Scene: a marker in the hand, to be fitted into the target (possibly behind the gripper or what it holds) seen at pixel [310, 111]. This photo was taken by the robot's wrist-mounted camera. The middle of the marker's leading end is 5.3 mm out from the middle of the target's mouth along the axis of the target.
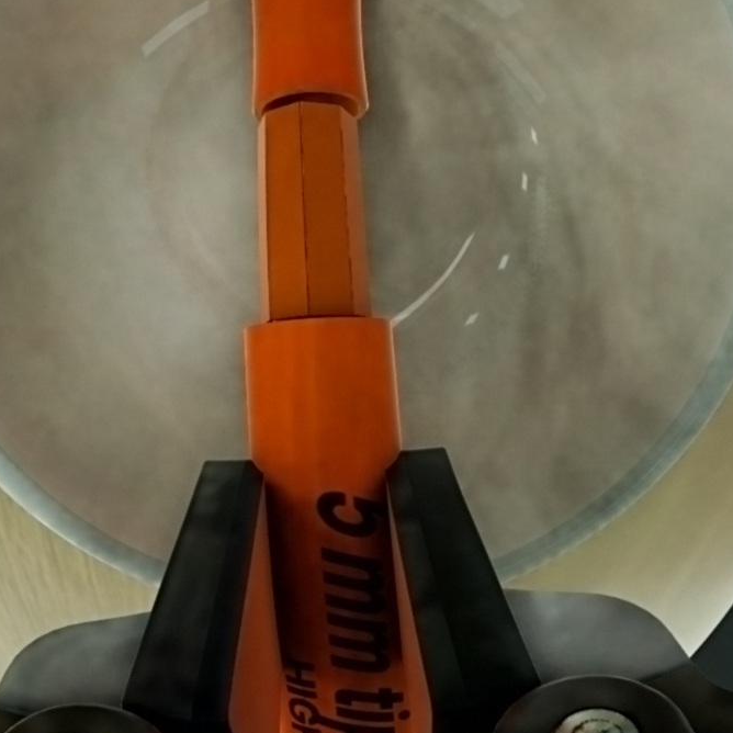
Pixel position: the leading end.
(306, 124)
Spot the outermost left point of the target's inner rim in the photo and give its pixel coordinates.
(261, 114)
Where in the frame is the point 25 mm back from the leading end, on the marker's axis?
(316, 310)
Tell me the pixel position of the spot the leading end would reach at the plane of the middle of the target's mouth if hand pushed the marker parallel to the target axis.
(305, 88)
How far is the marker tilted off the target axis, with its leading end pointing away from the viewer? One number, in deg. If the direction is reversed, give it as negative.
6
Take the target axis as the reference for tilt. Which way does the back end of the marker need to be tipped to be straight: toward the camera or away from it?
The back end needs to be tipped away from the camera.
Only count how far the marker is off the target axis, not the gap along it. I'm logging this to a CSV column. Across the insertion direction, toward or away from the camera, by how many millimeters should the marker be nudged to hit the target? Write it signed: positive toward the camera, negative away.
-9
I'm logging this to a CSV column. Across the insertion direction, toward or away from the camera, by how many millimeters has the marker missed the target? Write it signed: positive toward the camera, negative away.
9
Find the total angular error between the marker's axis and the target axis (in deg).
6°
